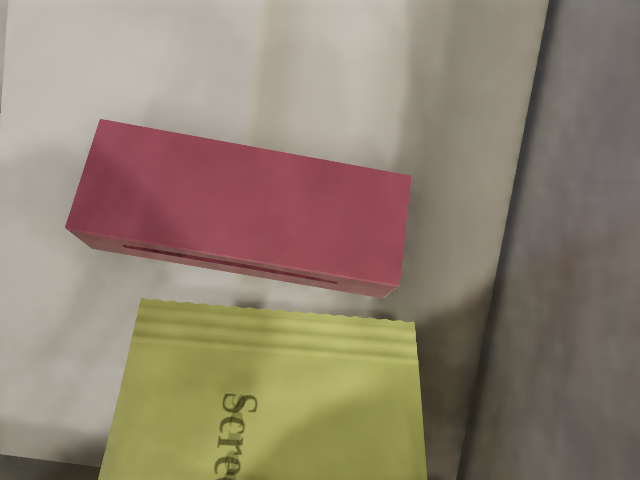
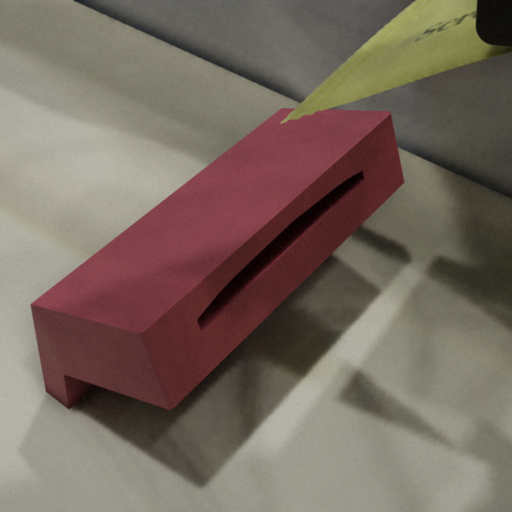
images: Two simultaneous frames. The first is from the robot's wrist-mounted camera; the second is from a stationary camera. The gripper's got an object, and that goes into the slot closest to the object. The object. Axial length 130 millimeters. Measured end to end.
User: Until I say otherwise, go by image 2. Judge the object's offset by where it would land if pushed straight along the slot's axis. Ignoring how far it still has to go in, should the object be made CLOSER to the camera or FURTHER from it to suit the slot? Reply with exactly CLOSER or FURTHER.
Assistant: FURTHER
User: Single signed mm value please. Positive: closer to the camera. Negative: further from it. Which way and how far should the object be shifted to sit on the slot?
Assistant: -3.3
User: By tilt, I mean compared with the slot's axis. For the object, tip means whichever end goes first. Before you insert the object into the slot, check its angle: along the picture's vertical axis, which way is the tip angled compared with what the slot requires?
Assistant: Down
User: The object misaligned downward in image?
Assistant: No
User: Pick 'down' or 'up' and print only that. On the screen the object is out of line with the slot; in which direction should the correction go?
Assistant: down
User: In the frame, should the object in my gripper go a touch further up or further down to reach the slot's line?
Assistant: down
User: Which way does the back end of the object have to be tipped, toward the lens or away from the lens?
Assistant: Away from the lens
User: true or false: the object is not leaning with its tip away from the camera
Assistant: false
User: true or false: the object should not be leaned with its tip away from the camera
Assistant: true
